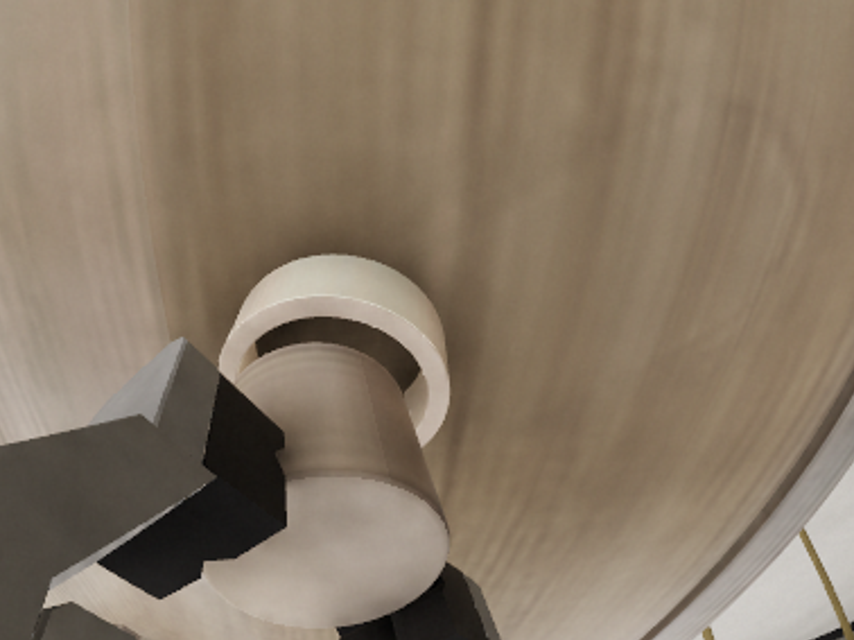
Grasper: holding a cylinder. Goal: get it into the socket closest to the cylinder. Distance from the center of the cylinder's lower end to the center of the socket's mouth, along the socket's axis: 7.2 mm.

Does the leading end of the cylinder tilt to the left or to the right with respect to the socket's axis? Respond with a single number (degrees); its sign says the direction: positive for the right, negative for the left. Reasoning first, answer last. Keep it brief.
Leading end at [314, 422]
20 mm back along its center line: [321, 513]
If it were straight, that would be at [294, 526]
The difference has a component of 24.0 px to the right
At about 7.81 px/mm, that's 24.0 / 7.81 = 3.1 mm
Its rear end leans asin(3.1 / 20) = 9° that way, so its leading end points to the left
Answer: -9
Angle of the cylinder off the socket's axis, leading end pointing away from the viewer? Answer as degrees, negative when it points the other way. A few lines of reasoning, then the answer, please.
If it were straight, the cylinder would be seen about 45° from end-on
It's seen about 36° from end-on
Its rear end leans 45 - 36 = 9° toward the viewer, so its leading end points away from the viewer
Answer: 9
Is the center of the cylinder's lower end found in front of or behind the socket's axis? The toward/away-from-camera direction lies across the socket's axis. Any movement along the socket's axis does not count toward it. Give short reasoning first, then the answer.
Leading end at [314, 422], socket at [330, 398]
Gap along the axis ≈ 7.2 mm
Pushed straight in, it lands at [320, 392]
Its miss has a component of 3.5 px toward the viewer
Scale that way ≈ 4.36 px/mm
Offset = 3.5 / 4.36 = 0.8 mm
Answer: in front
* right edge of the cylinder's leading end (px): [403, 429]
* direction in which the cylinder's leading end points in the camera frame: [-0.10, -0.38, 0.92]
